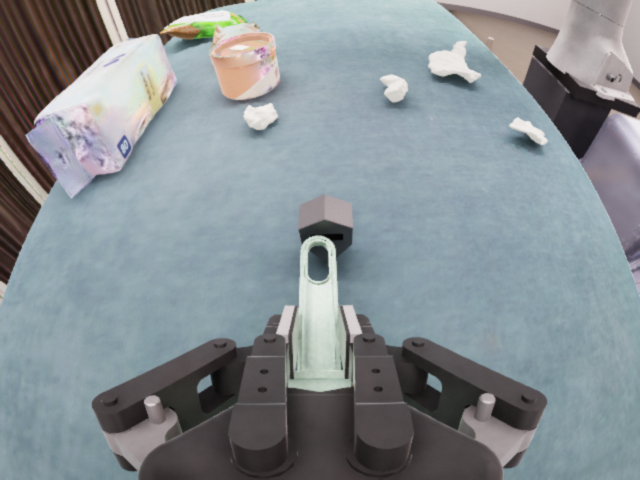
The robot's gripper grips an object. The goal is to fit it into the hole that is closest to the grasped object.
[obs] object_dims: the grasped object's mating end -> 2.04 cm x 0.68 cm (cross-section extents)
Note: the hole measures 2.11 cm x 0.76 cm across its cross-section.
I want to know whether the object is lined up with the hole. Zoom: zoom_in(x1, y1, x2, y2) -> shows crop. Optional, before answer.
zoom_in(250, 180, 420, 350)
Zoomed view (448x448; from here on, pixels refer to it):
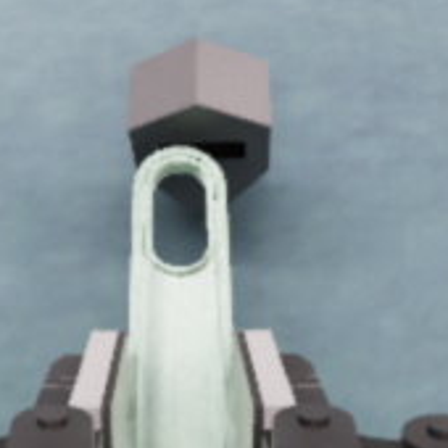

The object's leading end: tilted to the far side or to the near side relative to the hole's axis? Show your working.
Leading end at (179, 152)
50 mm back along its center line: (180, 366)
If it were straight, that would be at (176, 362)
The difference has a component of 4.6 px to the far side
At about 1.48 px/mm, that's 4.6 / 1.48 = 3.1 mm
Its tail end leans asin(3.1 / 50) = 4° that way, so its leading end points to the near side
=> near side

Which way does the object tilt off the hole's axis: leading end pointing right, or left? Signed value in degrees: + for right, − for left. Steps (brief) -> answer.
Leading end at (179, 152)
50 mm back along its center line: (180, 366)
If it were straight, that would be at (176, 362)
The difference has a component of 4.5 px right
At about 4.96 px/mm, that's 4.5 / 4.96 = 0.9 mm
Its tail end leans asin(0.9 / 50) = 1° that way, so its leading end points left
=> -1

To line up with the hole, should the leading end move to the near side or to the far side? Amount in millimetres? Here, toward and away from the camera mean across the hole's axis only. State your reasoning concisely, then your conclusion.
Leading end at (179, 152), hole at (201, 151)
Gap along the axis ≈ 3.9 mm
Pushed straight in, it lands at (179, 137)
Its miss has a component of 13.3 px to the near side
Scale that way ≈ 2.34 px/mm
Offset = 13.3 / 2.34 = 5.7 mm
=> far side, 5.7 mm
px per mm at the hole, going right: 4.2
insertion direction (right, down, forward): [0.01, -0.84, 0.54]
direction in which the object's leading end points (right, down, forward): [-0.01, -0.88, 0.48]
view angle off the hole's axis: 57 deg
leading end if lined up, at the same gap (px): (201, 165)
